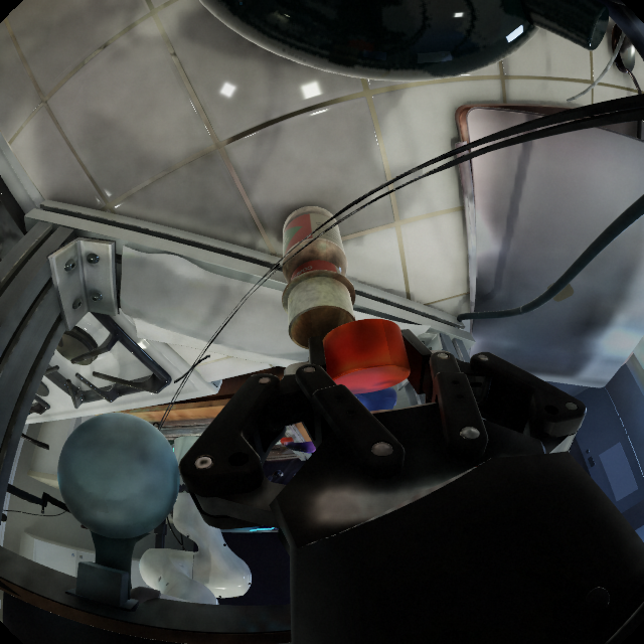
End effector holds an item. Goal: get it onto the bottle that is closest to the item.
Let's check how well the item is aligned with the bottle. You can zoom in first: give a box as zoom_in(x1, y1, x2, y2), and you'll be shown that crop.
zoom_in(260, 280, 480, 500)
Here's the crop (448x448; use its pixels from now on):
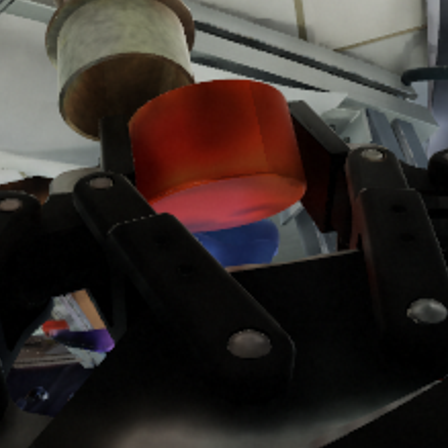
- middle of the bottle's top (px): x=128, y=102
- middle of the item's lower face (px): x=207, y=119
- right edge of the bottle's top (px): x=197, y=90
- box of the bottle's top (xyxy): [57, 51, 197, 144]
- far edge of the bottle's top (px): x=138, y=143
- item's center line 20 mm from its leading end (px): x=220, y=190
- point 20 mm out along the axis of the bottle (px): x=135, y=162
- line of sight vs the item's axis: 65°
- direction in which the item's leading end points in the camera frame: [-0.11, -0.86, 0.50]
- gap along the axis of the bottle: 9 mm
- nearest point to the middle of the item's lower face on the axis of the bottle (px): x=131, y=127
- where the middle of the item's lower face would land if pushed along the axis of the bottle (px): x=202, y=95
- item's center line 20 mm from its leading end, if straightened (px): x=221, y=182
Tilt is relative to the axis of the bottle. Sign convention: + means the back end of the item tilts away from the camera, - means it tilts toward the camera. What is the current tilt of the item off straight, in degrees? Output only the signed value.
+13
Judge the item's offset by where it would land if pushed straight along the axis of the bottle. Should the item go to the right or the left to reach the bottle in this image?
The left
